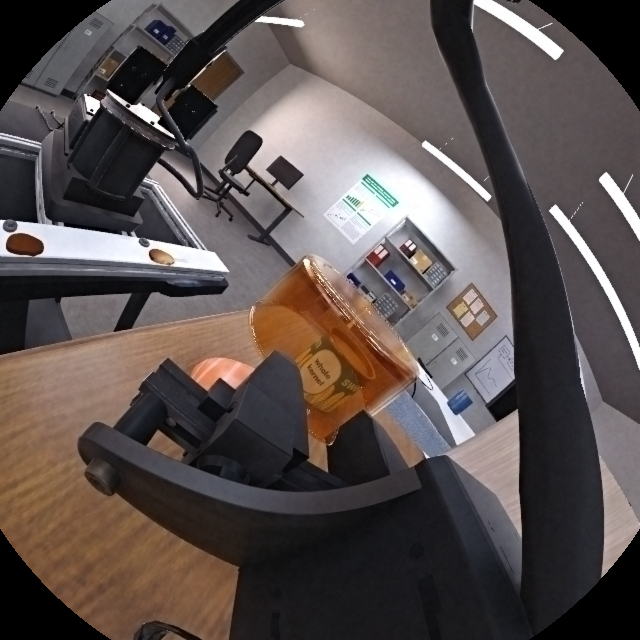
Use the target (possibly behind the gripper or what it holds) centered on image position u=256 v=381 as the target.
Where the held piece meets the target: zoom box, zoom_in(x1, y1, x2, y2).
zoom_in(210, 250, 440, 480)
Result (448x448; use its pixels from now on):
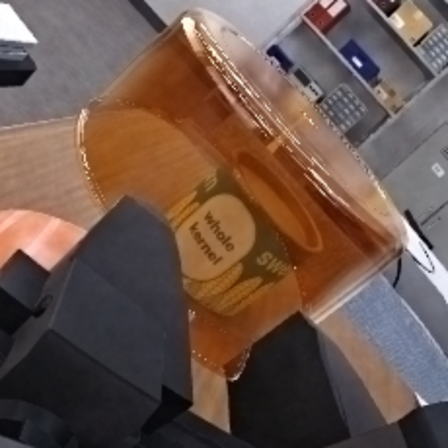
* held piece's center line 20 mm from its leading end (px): (256, 166)
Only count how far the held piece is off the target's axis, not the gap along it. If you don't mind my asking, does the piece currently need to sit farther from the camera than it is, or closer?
closer
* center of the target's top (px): (89, 256)
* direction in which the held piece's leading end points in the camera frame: [-0.70, 0.66, 0.28]
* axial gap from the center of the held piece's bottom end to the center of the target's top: 35 mm
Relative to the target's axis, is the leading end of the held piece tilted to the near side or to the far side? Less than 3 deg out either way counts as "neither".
neither
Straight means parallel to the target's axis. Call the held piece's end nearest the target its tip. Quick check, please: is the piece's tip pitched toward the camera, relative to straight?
No
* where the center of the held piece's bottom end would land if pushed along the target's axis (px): (119, 284)
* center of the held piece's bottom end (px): (202, 214)
